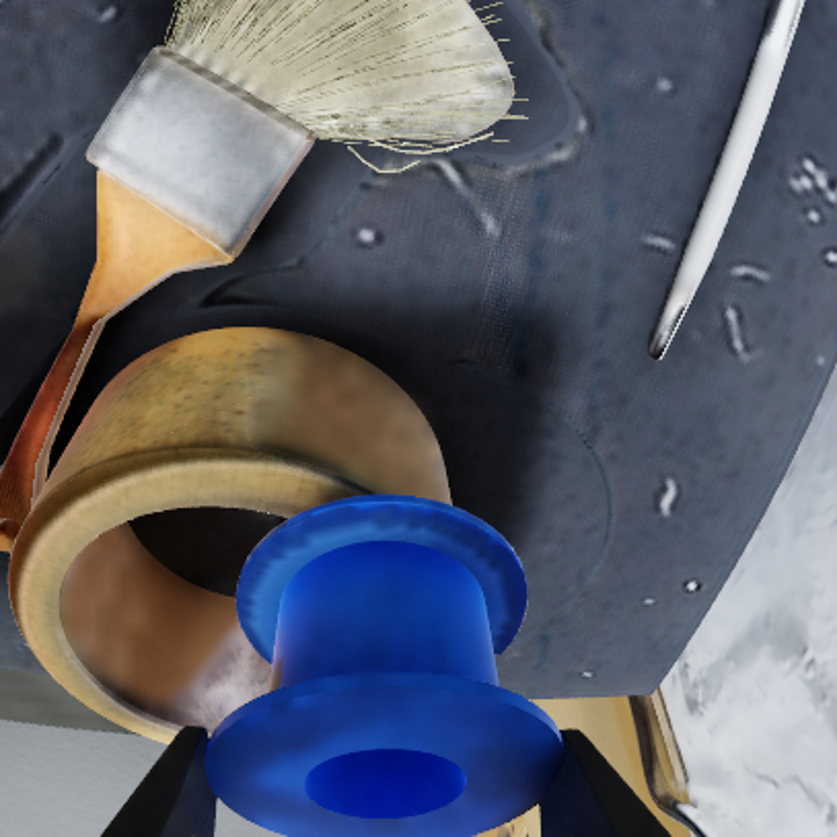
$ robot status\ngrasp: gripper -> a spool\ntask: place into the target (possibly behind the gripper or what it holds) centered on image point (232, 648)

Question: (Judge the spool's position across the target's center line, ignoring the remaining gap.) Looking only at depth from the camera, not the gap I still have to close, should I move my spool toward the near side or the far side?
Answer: Toward the far side.

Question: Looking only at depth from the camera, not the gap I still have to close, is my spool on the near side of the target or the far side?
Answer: It's on the near side.

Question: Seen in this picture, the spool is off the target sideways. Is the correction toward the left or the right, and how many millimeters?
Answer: Toward the left, 28.3 mm

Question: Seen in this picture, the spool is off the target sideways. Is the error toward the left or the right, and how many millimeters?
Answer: Toward the right, 28.3 mm
